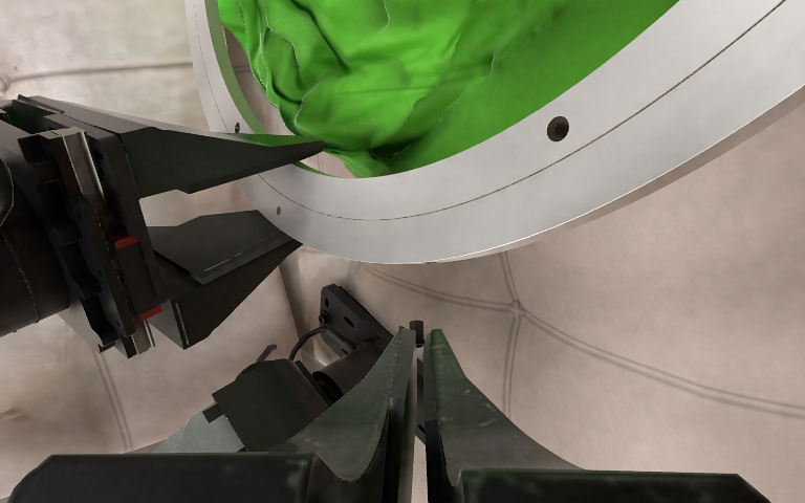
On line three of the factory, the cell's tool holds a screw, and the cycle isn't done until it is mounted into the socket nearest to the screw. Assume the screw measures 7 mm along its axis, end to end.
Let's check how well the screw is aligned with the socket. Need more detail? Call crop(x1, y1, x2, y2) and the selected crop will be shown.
crop(360, 250, 480, 370)
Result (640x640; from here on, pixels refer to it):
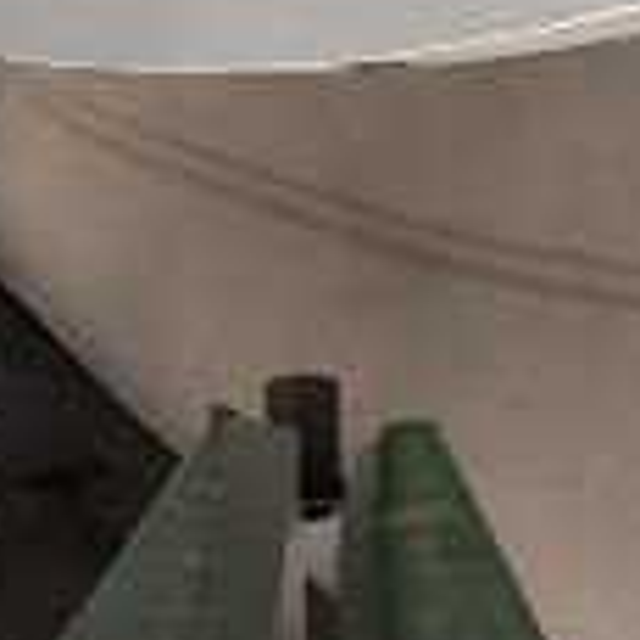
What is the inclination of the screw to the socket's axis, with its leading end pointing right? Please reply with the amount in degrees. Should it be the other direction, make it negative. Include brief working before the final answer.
Leading end at (301, 386)
10 mm back along its center line: (309, 565)
If it were straight, that would be at (309, 571)
The difference has a component of 1.9 px right
At about 18.45 px/mm, that's 1.9 / 18.45 = 0.1 mm
Its rear end leans asin(0.1 / 10) = 1° that way, so its leading end points left
=> -1
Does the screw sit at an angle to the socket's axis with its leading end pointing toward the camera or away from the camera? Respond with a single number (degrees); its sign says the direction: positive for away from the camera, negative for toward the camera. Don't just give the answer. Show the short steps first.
If it were straight, the screw would be seen about 94° from end-on
It's seen about 70° from end-on
Its rear end leans 94 - 70 = 24° toward the camera, so its leading end points away from the camera
=> 24
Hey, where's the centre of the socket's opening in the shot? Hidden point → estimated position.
(376, 64)
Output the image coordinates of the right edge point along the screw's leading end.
(339, 384)
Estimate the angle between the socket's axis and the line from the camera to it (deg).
87 deg
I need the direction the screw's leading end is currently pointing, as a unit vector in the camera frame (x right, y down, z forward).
[-0.03, -0.89, 0.46]
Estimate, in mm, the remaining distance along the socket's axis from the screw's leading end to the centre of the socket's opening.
17.4 mm
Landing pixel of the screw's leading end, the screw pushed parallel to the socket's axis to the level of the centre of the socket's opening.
(288, 68)
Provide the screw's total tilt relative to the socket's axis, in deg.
23 deg
